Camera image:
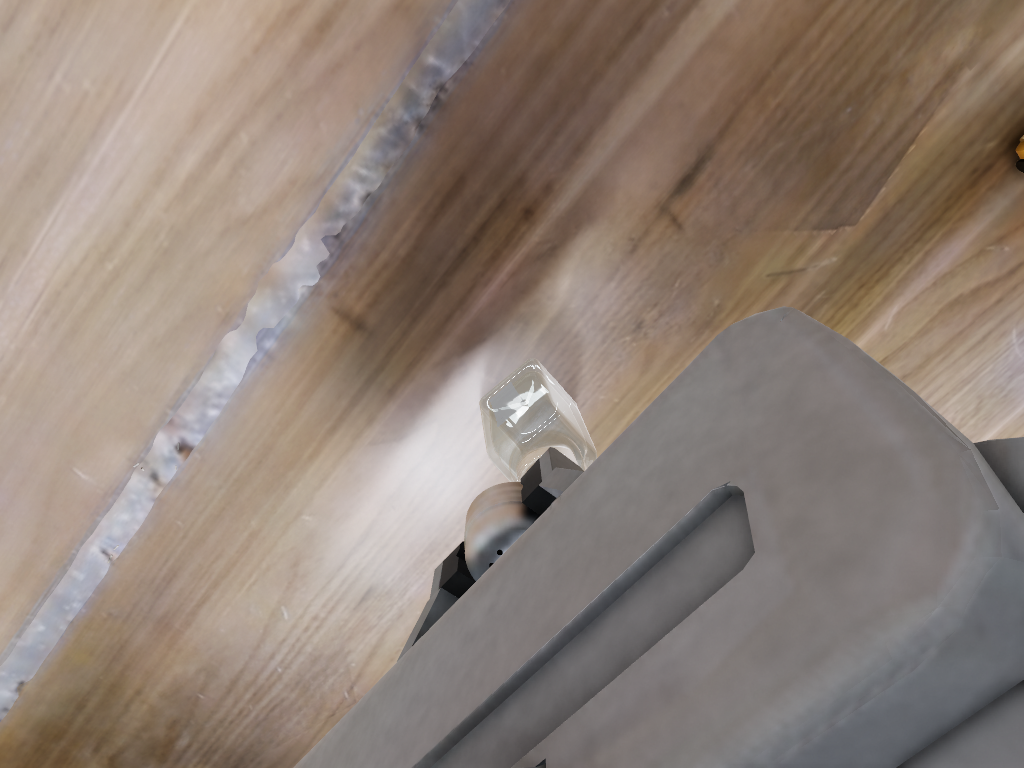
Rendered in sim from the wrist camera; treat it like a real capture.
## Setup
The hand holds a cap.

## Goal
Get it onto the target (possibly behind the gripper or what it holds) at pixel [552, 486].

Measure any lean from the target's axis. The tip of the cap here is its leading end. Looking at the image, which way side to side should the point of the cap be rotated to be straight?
Left
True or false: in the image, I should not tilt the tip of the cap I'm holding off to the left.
False
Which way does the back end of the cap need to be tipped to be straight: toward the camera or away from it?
The back end needs to be tipped toward the camera.
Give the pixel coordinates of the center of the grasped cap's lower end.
(513, 523)
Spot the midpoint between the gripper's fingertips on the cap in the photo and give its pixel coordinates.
(509, 517)
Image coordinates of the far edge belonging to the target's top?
(558, 520)
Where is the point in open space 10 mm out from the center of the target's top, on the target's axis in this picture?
(555, 499)
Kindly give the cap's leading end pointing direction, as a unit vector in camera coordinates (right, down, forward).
[-0.02, -0.36, 0.93]
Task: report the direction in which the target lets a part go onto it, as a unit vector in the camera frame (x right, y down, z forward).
[-0.07, -0.31, 0.95]
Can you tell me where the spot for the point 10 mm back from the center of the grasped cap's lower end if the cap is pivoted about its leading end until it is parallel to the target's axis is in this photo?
(515, 540)
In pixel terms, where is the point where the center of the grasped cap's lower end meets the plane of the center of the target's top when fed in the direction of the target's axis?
(509, 490)
